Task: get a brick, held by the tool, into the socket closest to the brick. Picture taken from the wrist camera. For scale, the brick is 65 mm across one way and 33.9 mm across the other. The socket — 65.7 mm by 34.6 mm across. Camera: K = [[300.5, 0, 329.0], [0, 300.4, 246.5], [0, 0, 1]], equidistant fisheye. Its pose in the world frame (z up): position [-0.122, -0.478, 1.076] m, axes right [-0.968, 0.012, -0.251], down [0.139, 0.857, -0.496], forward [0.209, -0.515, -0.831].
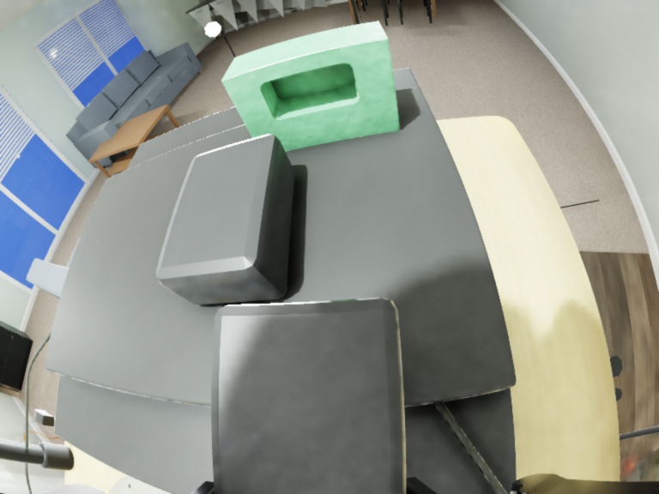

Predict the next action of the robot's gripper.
Tilt the brick's back end 6° to the near side, pivoting on its leading end. Turn it 6° counterclockwise, as seen from its back end. Shift the brick 0.38 cm left. Then guide it straight in.

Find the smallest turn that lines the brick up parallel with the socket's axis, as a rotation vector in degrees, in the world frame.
[6, 0, 1]

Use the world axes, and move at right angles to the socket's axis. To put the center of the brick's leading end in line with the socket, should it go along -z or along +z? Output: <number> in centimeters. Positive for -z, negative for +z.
-0.15

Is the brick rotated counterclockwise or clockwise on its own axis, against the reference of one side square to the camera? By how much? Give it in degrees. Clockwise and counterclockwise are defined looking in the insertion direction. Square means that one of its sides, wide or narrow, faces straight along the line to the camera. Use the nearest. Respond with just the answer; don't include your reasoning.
12° counterclockwise
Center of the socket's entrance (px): (309, 92)
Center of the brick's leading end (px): (308, 309)
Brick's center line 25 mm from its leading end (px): (308, 375)
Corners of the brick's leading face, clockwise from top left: (215, 302), (392, 293), (388, 312), (248, 319)
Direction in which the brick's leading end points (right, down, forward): [-0.03, -0.91, 0.41]
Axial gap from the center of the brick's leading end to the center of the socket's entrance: 15.38 cm
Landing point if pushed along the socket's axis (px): (315, 93)
